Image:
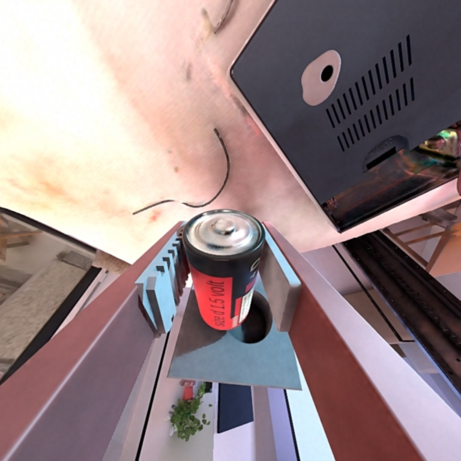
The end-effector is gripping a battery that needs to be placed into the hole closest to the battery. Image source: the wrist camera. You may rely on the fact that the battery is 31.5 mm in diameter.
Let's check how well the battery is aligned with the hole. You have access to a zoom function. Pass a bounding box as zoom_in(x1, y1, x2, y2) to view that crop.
zoom_in(150, 160, 350, 360)
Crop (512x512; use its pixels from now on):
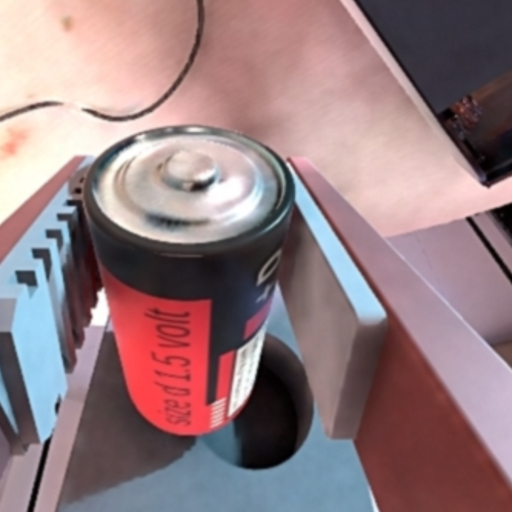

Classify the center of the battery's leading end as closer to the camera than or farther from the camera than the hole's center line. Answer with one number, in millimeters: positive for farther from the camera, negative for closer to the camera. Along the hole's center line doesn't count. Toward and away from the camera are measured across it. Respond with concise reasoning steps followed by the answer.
Leading end at (190, 361), hole at (249, 390)
Gap along the axis ≈ 9.5 mm
Pushed straight in, it lands at (191, 375)
Its miss has a component of 6.1 px farther from the camera
Scale that way ≈ 4.17 px/mm
Offset = 6.1 / 4.17 = 1.5 mm
Answer: +1.5

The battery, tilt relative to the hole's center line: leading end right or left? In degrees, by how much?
0°

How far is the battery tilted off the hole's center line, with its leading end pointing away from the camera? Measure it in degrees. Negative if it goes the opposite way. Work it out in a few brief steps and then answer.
Leading end at (190, 361)
50 mm back along its center line: (190, 210)
If it were straight, that would be at (183, 234)
The difference has a component of 26.0 px farther from the camera
At about 4.95 px/mm, that's 26.0 / 4.95 = 5.3 mm
Its rear end leans asin(5.3 / 50) = 6° that way, so its leading end points closer to the camera
Answer: -6

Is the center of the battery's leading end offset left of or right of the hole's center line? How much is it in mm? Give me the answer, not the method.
15.3 mm left

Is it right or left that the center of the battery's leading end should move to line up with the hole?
Right

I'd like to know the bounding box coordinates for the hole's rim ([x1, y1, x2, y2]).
[187, 328, 313, 469]

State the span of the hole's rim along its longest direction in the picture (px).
143

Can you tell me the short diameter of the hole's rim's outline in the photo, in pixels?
124

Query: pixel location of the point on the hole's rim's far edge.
(252, 328)

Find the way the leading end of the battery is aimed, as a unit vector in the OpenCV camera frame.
[-0.02, 0.80, 0.60]

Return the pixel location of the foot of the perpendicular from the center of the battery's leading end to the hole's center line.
(253, 377)
